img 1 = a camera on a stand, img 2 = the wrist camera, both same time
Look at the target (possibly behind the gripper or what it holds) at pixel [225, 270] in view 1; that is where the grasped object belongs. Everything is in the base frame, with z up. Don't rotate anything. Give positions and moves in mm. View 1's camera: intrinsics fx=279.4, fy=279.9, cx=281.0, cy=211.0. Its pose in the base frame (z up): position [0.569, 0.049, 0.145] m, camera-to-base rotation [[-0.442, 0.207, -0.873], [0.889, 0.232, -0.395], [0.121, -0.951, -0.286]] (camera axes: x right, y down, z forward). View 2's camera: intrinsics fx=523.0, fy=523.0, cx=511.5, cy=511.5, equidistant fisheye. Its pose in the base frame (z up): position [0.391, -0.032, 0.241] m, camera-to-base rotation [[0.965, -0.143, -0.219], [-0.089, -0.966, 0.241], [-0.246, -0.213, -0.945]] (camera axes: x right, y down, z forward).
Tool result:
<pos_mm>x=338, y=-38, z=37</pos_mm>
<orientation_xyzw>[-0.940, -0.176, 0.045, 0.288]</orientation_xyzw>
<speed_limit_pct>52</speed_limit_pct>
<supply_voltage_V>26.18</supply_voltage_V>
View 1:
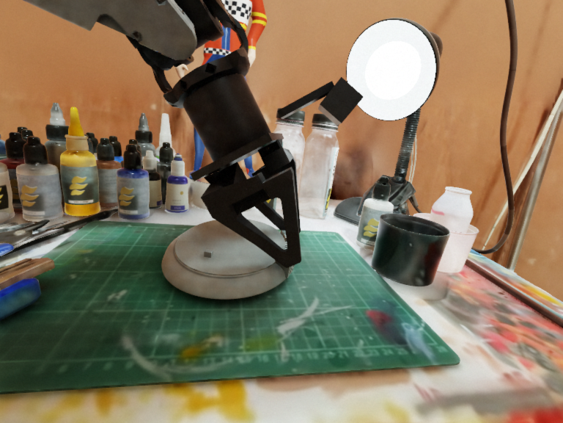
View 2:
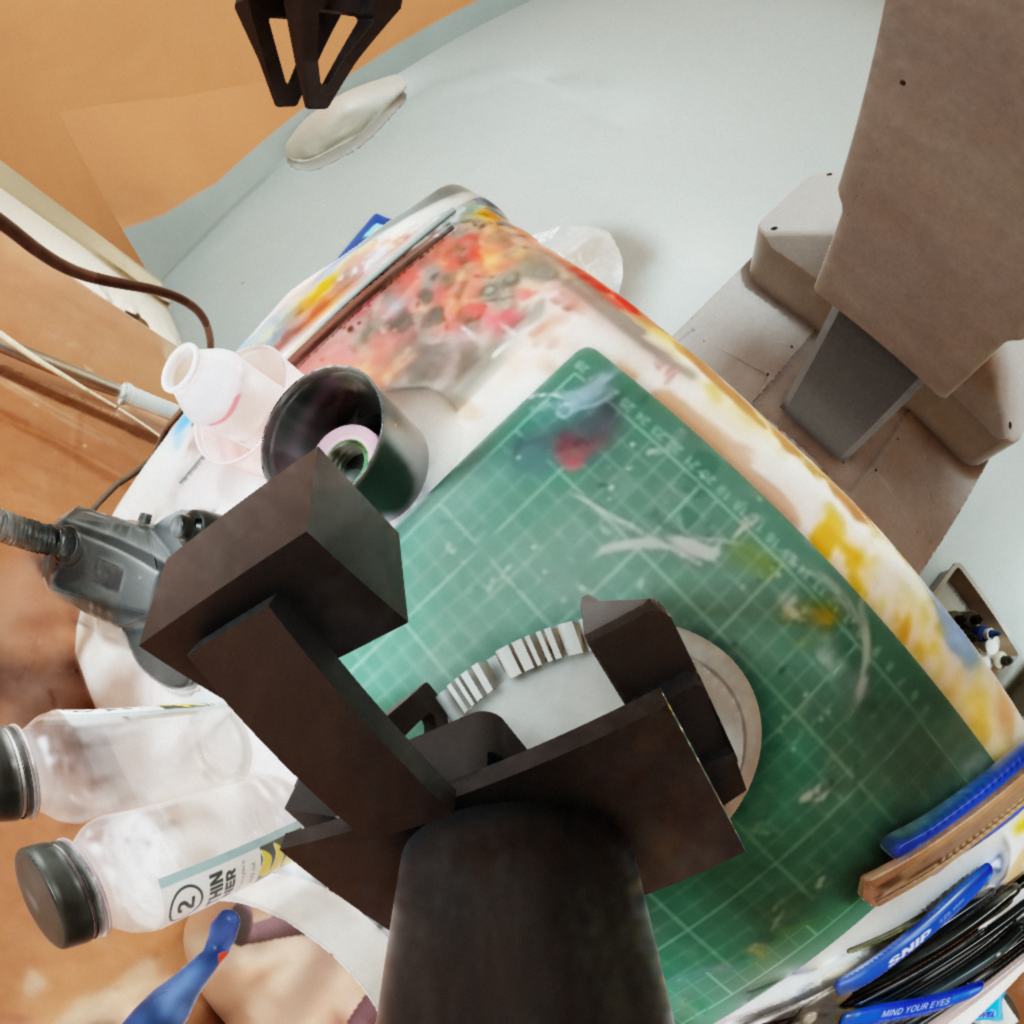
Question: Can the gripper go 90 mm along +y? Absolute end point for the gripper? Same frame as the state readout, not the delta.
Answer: x=338, y=52, z=37
